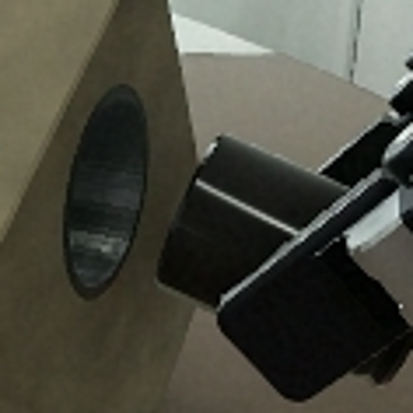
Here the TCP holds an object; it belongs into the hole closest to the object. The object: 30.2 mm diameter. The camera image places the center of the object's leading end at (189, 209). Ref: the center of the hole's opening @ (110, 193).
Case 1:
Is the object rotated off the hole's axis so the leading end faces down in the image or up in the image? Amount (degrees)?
12° up
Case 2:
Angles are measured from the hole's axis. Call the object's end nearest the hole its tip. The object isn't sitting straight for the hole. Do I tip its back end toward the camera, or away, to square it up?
Toward
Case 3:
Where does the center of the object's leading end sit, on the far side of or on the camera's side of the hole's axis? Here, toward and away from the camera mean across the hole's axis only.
far side
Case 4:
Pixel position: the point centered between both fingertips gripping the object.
(269, 314)
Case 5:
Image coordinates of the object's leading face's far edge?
(199, 209)
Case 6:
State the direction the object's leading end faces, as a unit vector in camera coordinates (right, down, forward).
[-0.89, -0.42, 0.19]
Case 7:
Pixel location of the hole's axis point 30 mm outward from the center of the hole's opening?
(293, 229)
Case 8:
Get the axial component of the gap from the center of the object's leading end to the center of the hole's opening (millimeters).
8.5
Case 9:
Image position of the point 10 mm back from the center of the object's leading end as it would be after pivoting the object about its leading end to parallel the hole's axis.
(243, 220)
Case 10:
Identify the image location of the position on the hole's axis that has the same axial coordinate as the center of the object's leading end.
(160, 202)
